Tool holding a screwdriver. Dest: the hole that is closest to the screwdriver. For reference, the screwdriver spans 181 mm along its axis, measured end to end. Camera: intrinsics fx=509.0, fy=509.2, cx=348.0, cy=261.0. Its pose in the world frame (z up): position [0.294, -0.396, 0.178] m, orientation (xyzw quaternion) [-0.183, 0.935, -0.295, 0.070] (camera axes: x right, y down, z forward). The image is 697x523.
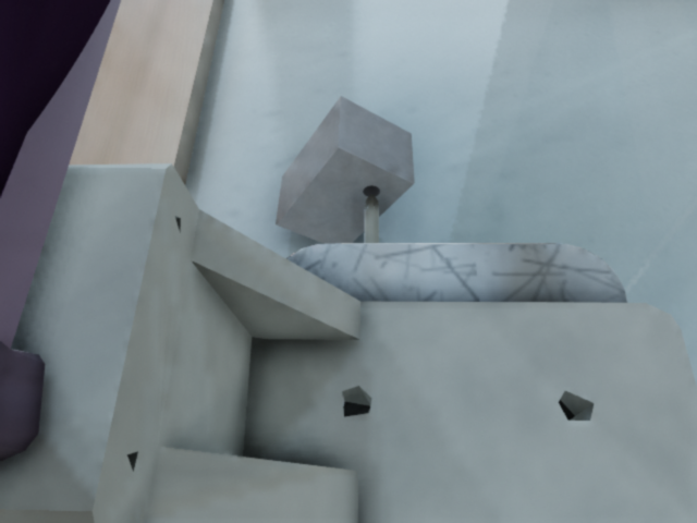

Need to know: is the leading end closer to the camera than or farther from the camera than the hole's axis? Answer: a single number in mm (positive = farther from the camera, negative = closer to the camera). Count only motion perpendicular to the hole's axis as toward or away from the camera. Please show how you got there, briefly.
Leading end at (371, 195), hole at (371, 191)
Gap along the axis ≈ 2.1 mm
Pushed straight in, it lands at (371, 190)
Its miss has a component of 0.5 px closer to the camera
Scale that way ≈ 1.85 px/mm
Offset = 0.5 / 1.85 = 0.3 mm
Answer: -0.3
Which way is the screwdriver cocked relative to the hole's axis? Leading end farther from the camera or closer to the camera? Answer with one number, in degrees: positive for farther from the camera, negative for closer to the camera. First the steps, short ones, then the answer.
Leading end at (371, 195)
10 mm back along its center line: (371, 218)
If it were straight, that would be at (371, 215)
The difference has a component of 2.9 px farther from the camera
At about 1.8 px/mm, that's 2.9 / 1.8 = 1.6 mm
Its tail end leans asin(1.6 / 10) = 9° that way, so its leading end points closer to the camera
Answer: -9
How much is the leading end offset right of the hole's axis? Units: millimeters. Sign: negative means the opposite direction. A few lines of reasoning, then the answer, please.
Leading end at (371, 195), hole at (371, 191)
Gap along the axis ≈ 2.1 mm
Pushed straight in, it lands at (371, 190)
Its miss has a component of 0.4 px right
Scale that way ≈ 2.69 px/mm
Offset = 0.4 / 2.69 = 0.1 mm
Answer: 0.1
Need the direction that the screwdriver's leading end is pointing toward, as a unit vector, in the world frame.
[0.35, -0.92, 0.16]
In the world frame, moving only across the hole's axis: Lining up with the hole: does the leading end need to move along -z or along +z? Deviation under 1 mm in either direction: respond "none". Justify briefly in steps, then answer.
Move right ≈ -0.1 mm, along [-0.93, -0.36, 0.01]
Move farther from the camera ≈ 0.3 mm, along [-0.01, 0.00, -1.00]
z: -0.1 × 0.01 + 0.3 × -1.0 = -0.3 mm
Answer: none
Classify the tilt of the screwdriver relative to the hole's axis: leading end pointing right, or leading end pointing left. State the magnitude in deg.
0°
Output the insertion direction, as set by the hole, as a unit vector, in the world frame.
[0.36, -0.93, 0.00]
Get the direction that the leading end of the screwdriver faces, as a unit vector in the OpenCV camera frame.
[0.03, -0.90, 0.44]
